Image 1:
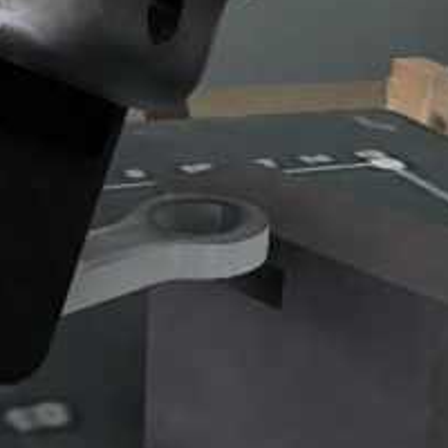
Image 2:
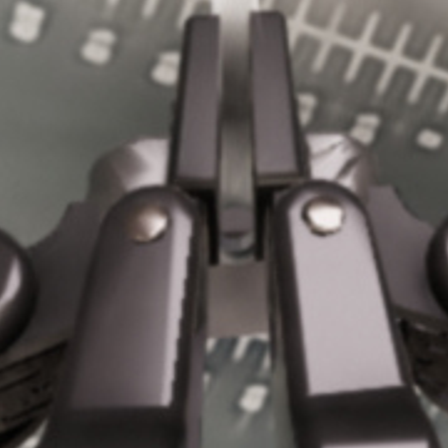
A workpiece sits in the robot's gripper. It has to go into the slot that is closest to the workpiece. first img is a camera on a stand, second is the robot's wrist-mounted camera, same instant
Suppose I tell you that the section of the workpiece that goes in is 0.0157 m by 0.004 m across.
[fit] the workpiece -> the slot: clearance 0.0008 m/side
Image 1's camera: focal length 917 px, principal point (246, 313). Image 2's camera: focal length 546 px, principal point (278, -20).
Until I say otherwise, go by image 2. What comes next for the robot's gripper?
Swing the workpiece's rear end 4° left, pivoting on its leading end. Shift the workpiece 4.3 mm right and 8.2 mm to the far side. Then guide it straight in.
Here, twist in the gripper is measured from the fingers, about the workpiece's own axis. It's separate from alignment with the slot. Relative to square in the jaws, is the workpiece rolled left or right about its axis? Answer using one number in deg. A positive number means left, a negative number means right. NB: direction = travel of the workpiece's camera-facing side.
1
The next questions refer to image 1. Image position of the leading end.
(248, 219)
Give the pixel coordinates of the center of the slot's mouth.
(230, 268)
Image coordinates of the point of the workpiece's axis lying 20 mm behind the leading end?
(117, 259)
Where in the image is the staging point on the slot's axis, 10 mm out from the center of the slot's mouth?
(176, 290)
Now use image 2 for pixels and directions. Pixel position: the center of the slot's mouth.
(252, 237)
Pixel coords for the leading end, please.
(234, 257)
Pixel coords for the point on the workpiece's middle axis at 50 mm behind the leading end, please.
(234, 32)
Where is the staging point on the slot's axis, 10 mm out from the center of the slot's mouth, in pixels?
(250, 198)
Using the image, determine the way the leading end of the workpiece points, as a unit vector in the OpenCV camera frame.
[-0.02, 0.98, 0.20]
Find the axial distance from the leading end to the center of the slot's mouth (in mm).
1.8 mm
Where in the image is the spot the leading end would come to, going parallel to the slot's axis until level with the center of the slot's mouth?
(235, 265)
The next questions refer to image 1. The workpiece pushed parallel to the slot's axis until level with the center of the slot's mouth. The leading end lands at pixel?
(258, 216)
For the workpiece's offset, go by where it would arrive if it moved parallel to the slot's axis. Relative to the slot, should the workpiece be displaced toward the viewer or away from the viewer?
Away from the viewer
